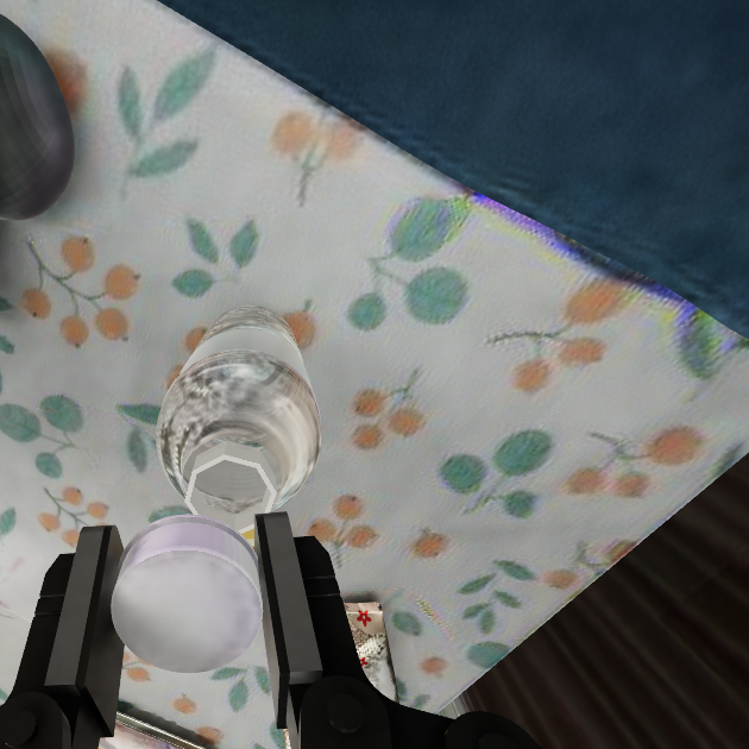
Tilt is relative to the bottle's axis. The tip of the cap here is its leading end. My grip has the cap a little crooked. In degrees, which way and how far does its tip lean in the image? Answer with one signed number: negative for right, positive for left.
5°
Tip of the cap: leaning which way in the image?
Left
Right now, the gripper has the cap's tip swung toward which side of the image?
Left
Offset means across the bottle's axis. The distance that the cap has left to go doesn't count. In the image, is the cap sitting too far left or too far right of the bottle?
Left
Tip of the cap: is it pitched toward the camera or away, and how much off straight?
Away, 6°
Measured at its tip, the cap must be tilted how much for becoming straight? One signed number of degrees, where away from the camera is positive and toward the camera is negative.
-6°
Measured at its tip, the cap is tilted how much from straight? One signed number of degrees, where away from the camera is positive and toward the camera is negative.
+6°
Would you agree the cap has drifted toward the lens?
No
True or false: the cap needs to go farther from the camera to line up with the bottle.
False
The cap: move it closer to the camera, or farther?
Closer
